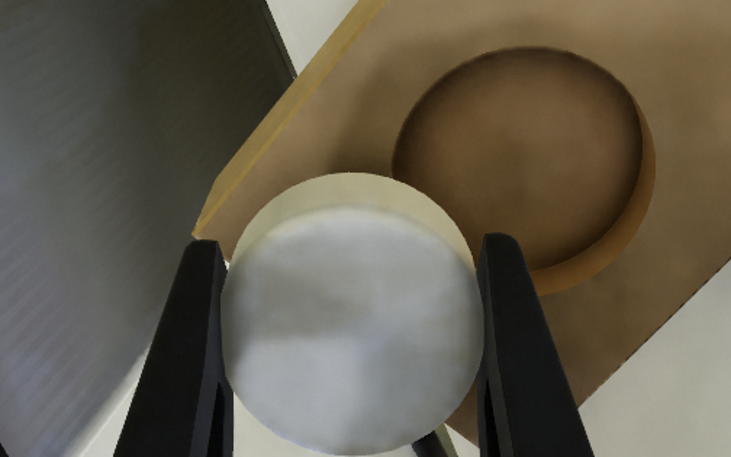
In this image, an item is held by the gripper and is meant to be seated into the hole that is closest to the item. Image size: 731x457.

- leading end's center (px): (351, 294)
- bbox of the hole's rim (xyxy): [391, 46, 655, 297]
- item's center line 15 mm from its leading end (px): (349, 337)
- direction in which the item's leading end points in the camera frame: [0.04, -0.31, 0.95]
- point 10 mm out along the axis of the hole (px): (530, 202)
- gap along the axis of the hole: 16.5 mm
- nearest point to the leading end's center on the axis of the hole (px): (535, 220)
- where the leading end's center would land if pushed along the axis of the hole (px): (355, 246)
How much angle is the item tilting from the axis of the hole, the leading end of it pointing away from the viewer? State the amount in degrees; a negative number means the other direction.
4.7
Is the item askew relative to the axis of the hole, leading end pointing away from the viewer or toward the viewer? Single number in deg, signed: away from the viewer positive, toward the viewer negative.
4.7
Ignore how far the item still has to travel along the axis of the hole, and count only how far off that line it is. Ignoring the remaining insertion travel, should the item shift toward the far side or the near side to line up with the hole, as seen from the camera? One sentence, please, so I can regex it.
It should shift toward the near side.
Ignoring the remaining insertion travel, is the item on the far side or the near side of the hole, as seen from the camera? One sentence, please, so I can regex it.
It is on the far side.
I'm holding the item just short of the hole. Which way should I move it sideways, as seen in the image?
Right.
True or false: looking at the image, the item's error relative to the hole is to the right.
False
